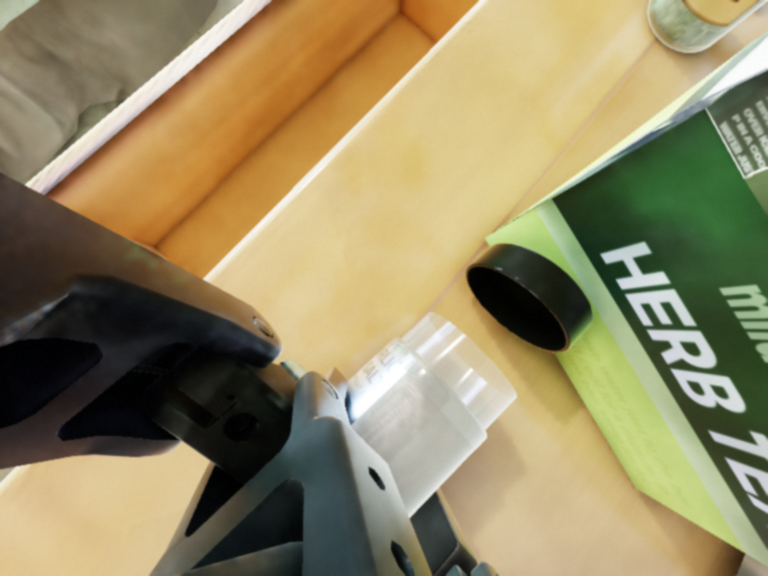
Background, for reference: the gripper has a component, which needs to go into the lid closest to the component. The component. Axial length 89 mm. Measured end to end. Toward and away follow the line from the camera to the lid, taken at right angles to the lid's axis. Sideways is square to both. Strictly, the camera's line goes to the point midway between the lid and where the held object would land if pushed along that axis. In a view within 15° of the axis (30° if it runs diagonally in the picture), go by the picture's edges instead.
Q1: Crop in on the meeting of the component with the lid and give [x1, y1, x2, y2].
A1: [300, 90, 660, 450]
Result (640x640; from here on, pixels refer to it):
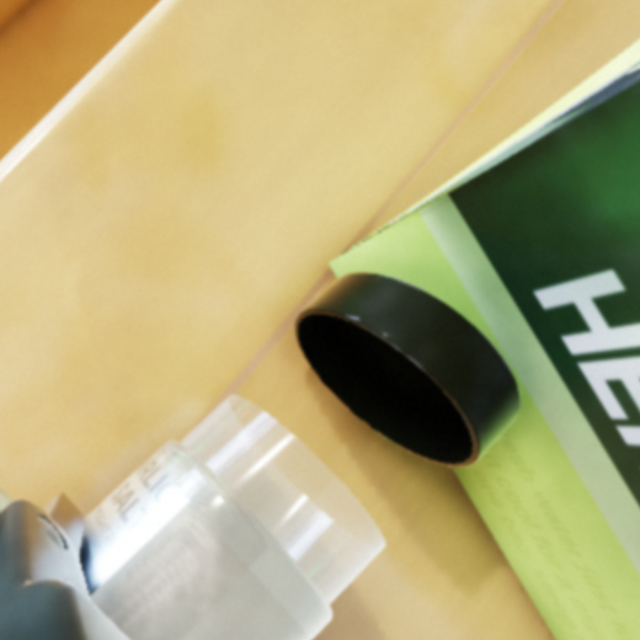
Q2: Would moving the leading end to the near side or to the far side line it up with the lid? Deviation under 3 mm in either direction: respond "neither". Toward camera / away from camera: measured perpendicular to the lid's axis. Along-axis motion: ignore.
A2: far side
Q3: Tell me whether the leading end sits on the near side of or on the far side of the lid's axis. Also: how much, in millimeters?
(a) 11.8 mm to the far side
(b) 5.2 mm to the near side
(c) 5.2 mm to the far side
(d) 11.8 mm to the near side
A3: b
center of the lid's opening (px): (374, 388)
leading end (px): (299, 468)
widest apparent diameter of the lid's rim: 217 px
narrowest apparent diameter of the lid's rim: 76 px
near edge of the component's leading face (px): (314, 453)
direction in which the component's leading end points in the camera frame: [0.74, -0.66, 0.12]
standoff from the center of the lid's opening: 24.8 mm
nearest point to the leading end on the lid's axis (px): (293, 468)
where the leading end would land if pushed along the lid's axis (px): (384, 384)
